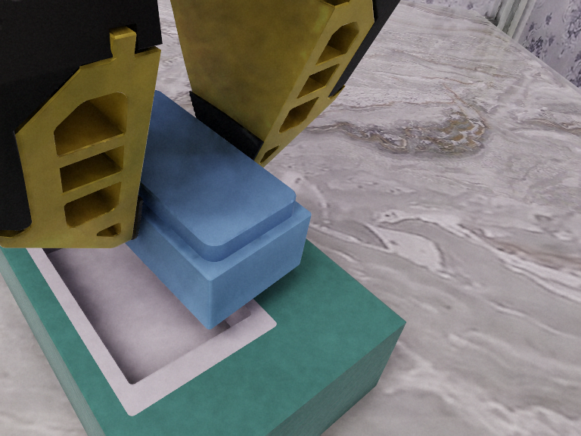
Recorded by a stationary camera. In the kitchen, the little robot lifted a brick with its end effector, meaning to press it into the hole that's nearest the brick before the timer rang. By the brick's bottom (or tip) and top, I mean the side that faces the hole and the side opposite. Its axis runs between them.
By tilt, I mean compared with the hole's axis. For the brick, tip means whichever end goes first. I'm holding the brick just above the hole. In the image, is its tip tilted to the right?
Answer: Yes
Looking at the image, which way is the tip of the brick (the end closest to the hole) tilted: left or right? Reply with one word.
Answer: right
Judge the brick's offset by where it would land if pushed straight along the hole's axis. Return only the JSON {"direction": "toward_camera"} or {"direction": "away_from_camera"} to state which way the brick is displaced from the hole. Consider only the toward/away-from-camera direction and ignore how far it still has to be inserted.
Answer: {"direction": "away_from_camera"}
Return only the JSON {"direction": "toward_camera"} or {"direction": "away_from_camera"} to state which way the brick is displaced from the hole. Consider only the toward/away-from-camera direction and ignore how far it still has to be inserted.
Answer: {"direction": "away_from_camera"}
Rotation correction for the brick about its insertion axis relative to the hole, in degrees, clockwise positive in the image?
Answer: +5
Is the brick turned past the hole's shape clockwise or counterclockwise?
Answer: counterclockwise
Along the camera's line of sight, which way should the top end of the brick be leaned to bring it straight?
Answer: Away from the camera
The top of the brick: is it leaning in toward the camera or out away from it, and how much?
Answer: In toward the camera, 5 degrees
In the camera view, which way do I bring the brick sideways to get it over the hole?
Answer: To the left
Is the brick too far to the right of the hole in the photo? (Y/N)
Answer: Y
